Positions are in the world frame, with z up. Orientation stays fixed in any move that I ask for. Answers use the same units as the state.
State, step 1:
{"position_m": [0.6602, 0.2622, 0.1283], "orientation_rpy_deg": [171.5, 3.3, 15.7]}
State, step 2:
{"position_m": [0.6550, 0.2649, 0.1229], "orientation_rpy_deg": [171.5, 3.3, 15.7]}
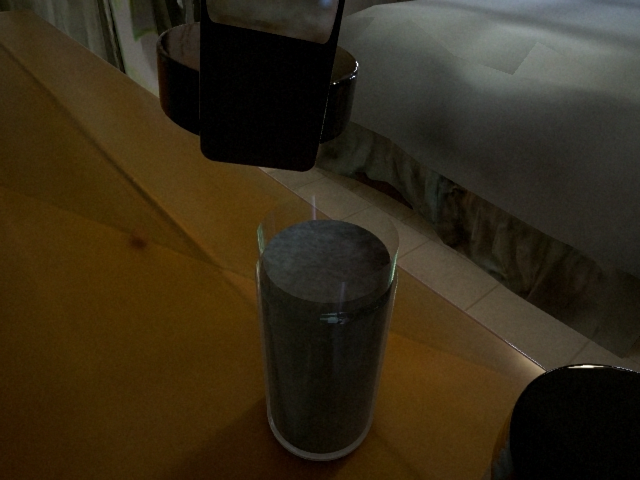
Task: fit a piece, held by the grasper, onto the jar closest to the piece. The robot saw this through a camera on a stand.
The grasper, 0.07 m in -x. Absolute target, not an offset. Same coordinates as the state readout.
[0.5850, 0.2649, 0.1229]
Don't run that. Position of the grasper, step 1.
[0.6602, 0.2622, 0.1283]
